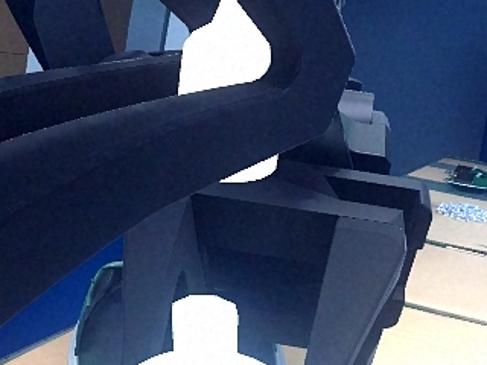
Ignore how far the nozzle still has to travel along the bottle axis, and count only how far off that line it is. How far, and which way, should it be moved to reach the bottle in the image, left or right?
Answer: 2.1 mm left

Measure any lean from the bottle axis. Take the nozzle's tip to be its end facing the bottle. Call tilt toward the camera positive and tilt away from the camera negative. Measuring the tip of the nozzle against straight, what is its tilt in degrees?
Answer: -14°

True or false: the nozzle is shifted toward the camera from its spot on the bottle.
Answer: True

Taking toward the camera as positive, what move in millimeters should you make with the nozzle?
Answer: -2.5 mm

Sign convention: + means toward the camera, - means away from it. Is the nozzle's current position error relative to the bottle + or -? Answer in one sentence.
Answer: The error is +.
